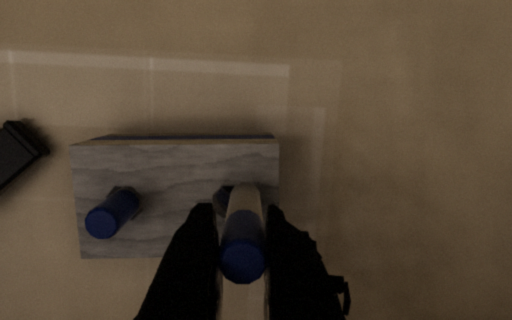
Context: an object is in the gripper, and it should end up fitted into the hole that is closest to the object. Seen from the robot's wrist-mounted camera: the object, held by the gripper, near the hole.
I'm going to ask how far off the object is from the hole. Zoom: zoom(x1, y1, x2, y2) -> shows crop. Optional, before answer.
zoom(200, 150, 310, 260)
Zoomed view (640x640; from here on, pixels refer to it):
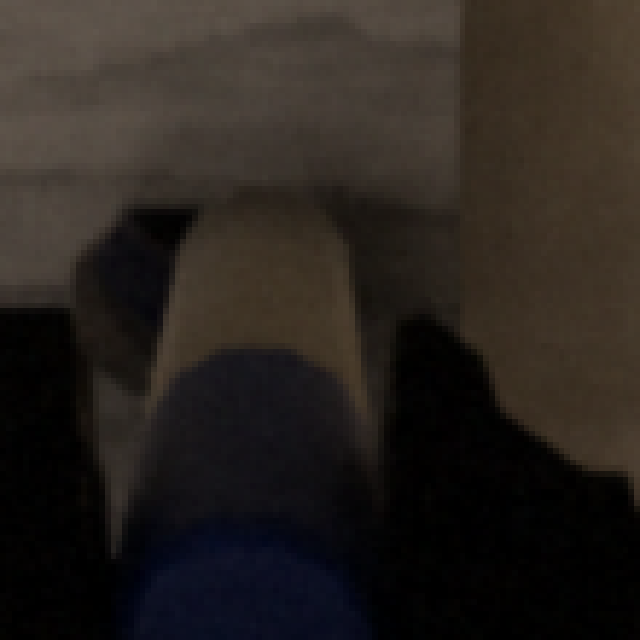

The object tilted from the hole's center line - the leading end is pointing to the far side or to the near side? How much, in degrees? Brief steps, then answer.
If it were straight, the object would be seen about 17° from end-on
It's seen about 16° from end-on
Its rear end leans 17 - 16 = 1° to the near side, so its leading end points to the far side
Answer: far side, 1°

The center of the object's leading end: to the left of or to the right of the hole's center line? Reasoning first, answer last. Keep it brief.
Leading end at (262, 267), hole at (176, 302)
Gap along the axis ≈ 0.3 mm
Pushed straight in, it lands at (262, 266)
Its miss has a component of 83.3 px right
Scale that way ≈ 19.06 px/mm
Offset = 83.3 / 19.06 = 4.4 mm
Answer: right

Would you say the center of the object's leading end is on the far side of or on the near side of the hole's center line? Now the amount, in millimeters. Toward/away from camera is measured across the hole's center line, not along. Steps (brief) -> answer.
Leading end at (262, 267), hole at (176, 302)
Gap along the axis ≈ 0.3 mm
Pushed straight in, it lands at (262, 266)
Its miss has a component of 42.7 px to the near side
Scale that way ≈ 18.3 px/mm
Offset = 42.7 / 18.3 = 2.3 mm
Answer: near side, 2.3 mm
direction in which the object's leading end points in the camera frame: [-0.02, -0.16, 0.99]
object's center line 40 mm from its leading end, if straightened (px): (260, 631)
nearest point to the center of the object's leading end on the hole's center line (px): (176, 304)
